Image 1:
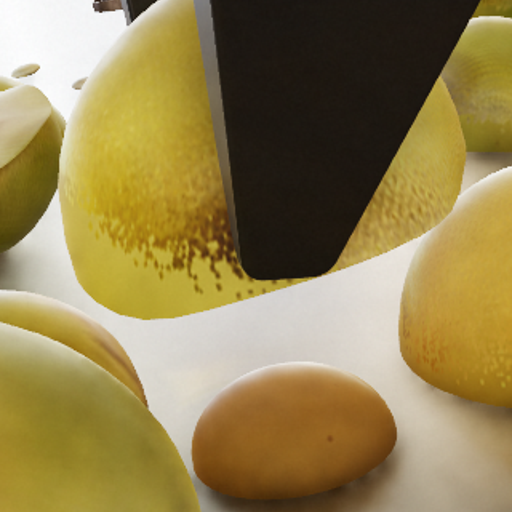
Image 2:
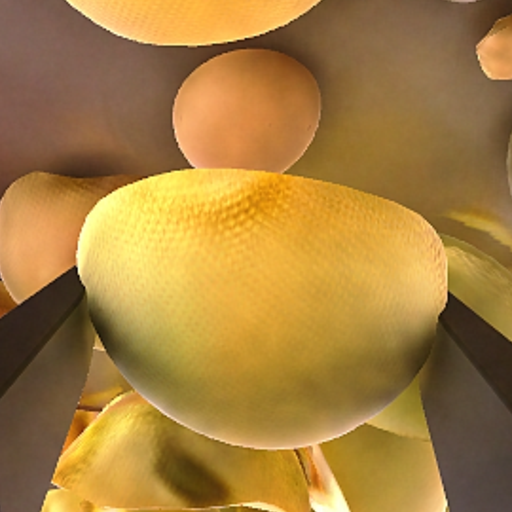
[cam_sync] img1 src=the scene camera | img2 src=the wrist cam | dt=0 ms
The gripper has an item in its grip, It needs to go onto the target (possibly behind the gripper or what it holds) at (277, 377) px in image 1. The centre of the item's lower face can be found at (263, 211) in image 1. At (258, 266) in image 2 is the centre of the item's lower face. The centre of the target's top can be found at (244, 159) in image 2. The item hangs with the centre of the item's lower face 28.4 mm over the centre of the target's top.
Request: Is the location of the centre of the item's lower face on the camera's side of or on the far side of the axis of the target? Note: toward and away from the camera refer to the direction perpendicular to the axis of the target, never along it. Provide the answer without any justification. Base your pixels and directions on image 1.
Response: camera's side
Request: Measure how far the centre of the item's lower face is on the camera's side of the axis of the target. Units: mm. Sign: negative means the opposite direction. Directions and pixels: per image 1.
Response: 2.7
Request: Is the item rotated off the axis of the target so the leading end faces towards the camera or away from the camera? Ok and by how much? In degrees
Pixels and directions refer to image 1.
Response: 0 degrees
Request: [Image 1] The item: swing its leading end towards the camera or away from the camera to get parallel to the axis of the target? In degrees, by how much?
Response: 0 degrees
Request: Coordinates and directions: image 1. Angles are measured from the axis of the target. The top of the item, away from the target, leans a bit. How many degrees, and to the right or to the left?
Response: 4° to the left
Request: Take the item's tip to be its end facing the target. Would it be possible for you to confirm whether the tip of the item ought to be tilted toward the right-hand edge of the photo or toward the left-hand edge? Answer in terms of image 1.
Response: It ought to be tilted toward the left-hand edge.
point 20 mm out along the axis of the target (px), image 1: (252, 263)
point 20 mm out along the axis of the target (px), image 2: (241, 238)
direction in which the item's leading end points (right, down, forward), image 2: [0.07, -0.83, 0.55]
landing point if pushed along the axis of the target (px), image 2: (260, 151)
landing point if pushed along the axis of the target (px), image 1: (298, 381)
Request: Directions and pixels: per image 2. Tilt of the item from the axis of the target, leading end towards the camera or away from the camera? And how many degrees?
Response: 4 degrees towards
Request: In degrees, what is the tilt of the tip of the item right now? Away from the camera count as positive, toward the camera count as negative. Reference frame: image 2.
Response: -4°
